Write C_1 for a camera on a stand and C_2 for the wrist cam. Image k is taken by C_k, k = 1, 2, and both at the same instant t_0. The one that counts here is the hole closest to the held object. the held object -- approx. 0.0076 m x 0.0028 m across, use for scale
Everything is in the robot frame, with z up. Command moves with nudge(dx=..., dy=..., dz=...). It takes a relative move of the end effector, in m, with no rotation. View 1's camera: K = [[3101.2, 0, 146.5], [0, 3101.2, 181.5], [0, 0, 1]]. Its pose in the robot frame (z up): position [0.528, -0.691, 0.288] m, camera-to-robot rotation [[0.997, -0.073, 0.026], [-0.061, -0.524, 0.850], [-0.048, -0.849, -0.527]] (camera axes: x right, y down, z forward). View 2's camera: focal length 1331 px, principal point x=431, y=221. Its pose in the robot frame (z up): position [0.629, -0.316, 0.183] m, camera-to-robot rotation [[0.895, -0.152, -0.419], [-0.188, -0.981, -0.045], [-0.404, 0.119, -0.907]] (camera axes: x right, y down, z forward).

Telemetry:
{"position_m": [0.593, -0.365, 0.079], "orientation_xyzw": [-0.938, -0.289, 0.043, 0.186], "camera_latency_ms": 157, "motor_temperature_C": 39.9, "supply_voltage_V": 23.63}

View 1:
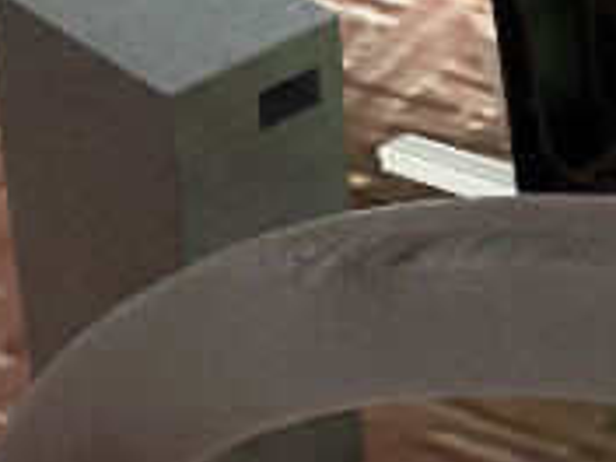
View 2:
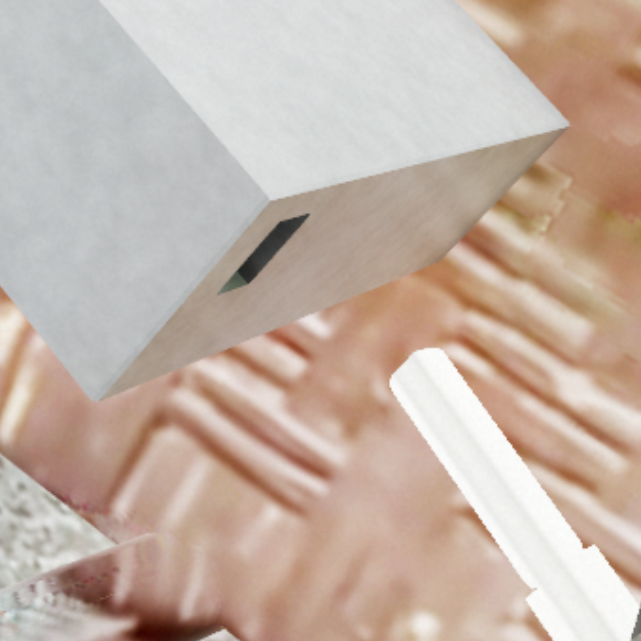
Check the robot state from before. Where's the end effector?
[0.593, -0.365, 0.079]
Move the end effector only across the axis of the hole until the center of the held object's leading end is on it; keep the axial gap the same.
nudge(dx=-0.003, dy=-0.002, dz=0.002)
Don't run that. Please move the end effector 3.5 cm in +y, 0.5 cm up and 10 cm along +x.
nudge(dx=0.100, dy=0.035, dz=0.005)
